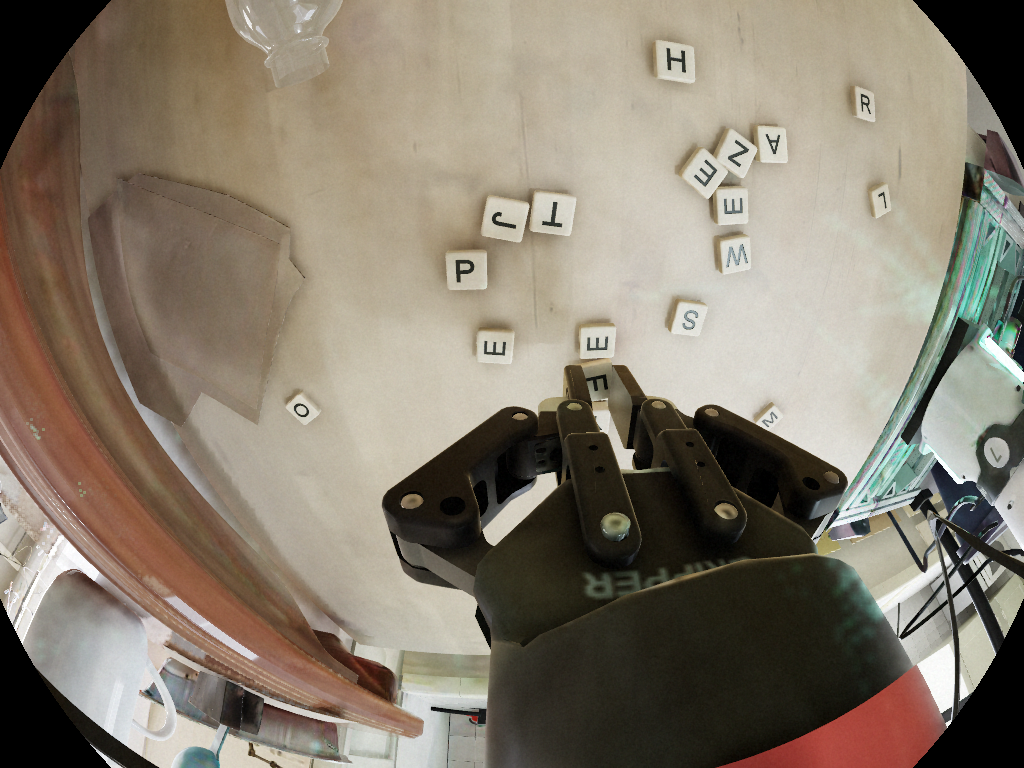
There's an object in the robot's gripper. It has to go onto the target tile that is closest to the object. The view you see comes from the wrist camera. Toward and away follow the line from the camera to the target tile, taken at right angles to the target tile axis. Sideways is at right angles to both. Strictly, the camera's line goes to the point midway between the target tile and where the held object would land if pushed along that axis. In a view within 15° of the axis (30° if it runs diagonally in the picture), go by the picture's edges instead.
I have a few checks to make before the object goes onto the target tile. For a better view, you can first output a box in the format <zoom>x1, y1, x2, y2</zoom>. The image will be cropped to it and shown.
<zoom>540, 310, 650, 420</zoom>
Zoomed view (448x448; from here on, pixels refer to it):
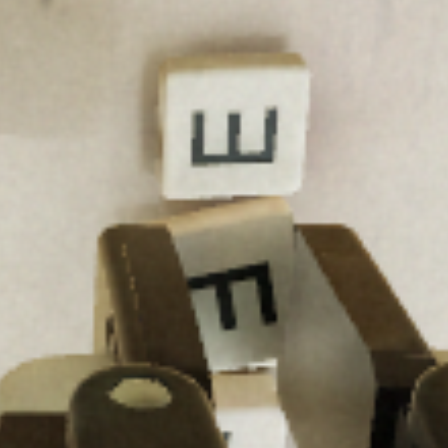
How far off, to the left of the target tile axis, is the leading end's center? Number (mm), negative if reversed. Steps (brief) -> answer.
Leading end at (214, 282), target tile at (236, 135)
Gap along the axis ≈ 29.3 mm
Pushed straight on, it lands at (173, 155)
Its miss has a component of 65.7 px to the left
Scale that way ≈ 7.8 px/mm
Offset = 65.7 / 7.8 = 8.4 mm
=> 8.4
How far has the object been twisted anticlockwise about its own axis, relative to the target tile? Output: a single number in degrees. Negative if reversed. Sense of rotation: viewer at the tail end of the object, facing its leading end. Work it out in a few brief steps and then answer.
Across its leading end, its midline runs from (132, 299) to (297, 265)
Matched to the target tile, that would run from (130, 285) to (297, 279)
So it's rolled about 11° anticlockwise
=> 11
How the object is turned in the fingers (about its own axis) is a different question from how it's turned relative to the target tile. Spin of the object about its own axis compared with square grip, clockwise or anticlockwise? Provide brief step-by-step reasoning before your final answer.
Across its leading end, its midline runs from (132, 299) to (297, 265)
Square in the fingers, that would run from (130, 282) to (297, 282)
So it's rolled about 14° anticlockwise
=> Anticlockwise
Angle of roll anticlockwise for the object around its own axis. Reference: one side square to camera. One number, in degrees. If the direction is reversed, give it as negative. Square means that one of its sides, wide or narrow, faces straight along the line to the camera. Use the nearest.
-6
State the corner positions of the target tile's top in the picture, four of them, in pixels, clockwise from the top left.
(164, 70), (313, 65), (302, 196), (160, 203)
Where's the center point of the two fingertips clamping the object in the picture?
(218, 302)
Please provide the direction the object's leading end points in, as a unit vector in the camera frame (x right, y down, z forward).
[0.03, -0.51, 0.86]
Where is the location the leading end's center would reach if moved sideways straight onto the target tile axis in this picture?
(286, 259)
